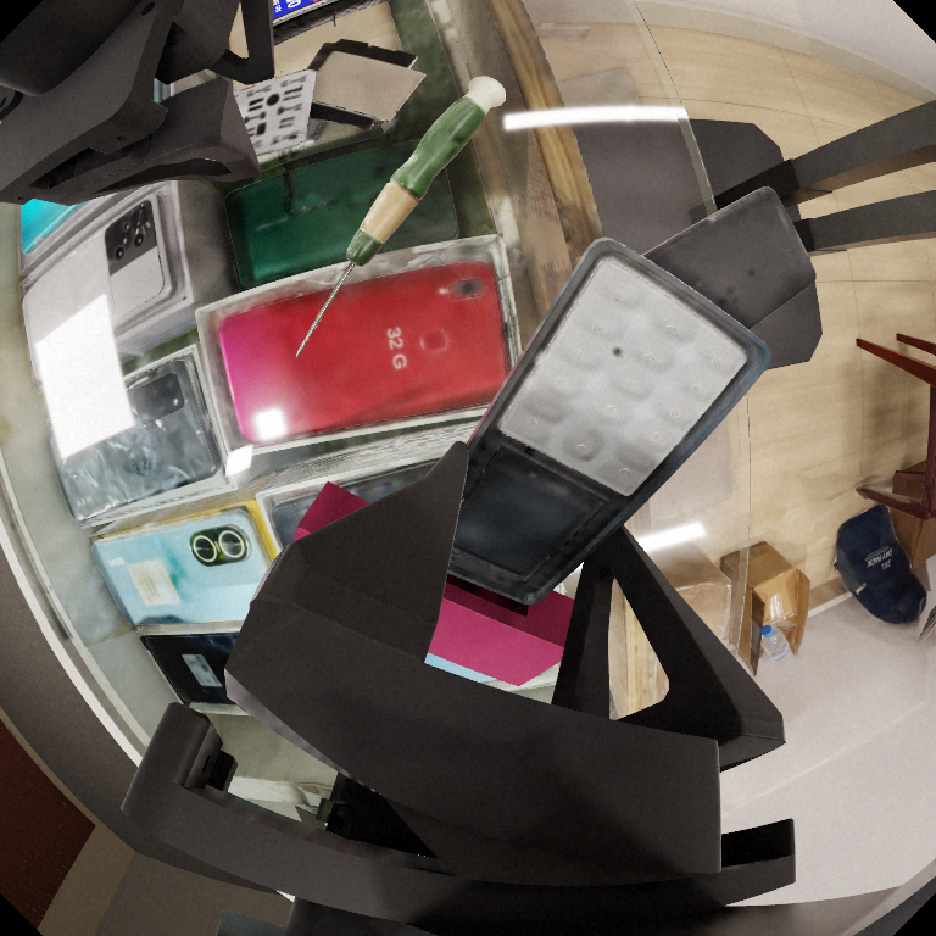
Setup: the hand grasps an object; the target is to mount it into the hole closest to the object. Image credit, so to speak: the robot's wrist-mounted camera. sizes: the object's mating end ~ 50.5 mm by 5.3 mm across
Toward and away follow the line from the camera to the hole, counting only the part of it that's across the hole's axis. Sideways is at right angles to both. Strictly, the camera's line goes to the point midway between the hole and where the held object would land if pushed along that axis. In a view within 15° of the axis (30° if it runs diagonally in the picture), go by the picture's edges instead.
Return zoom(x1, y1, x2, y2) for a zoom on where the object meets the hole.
zoom(260, 230, 730, 700)
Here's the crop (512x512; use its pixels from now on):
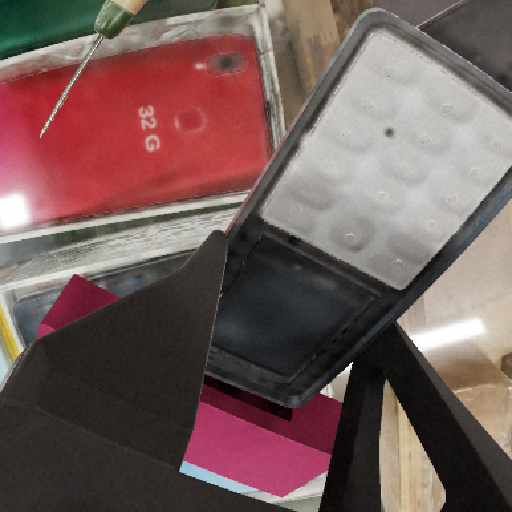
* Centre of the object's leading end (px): [229, 378]
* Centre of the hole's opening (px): [218, 376]
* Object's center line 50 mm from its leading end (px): [314, 275]
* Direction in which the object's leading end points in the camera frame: [-0.42, 0.67, 0.61]
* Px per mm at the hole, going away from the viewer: 2.4
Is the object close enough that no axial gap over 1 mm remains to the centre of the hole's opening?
Yes
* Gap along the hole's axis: 1 mm
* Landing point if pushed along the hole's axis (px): [228, 379]
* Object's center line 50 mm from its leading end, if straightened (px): [317, 276]
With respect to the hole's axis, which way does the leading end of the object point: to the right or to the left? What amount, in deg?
Right, 1°
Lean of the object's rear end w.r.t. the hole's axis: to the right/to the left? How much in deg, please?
Left, 1°
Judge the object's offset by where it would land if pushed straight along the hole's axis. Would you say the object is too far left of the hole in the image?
No
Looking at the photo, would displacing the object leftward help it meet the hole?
Yes
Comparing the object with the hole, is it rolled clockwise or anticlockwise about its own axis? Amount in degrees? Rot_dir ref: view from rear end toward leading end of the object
Anticlockwise, 1°
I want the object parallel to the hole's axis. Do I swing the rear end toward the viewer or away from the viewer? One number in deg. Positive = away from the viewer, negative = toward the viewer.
1
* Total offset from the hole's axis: 4 mm
